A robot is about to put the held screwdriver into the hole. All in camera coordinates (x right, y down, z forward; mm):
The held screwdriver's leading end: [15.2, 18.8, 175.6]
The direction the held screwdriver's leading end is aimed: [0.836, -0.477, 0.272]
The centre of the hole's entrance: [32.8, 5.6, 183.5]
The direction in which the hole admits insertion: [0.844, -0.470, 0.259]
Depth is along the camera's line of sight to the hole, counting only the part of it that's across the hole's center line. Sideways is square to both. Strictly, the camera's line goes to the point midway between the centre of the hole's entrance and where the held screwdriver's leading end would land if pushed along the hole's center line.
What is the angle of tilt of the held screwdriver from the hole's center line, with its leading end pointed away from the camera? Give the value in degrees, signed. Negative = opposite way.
1
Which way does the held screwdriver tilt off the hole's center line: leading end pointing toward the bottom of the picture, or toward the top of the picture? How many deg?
Up, 1 deg
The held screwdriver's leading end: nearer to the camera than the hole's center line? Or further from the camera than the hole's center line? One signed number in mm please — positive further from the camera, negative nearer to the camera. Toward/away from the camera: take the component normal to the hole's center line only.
-1.6
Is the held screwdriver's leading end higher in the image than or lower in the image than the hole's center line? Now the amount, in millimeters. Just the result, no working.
Lower, 3.2 mm
